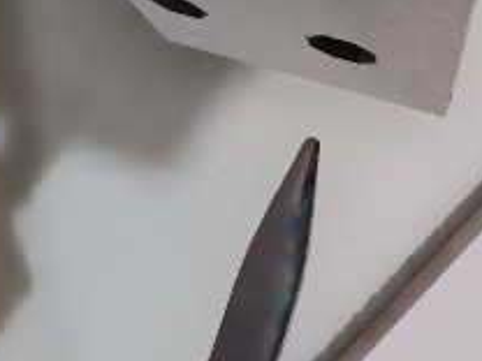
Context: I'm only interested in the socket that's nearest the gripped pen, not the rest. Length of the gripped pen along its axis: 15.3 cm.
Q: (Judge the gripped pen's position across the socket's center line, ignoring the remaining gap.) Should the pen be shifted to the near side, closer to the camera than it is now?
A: Yes
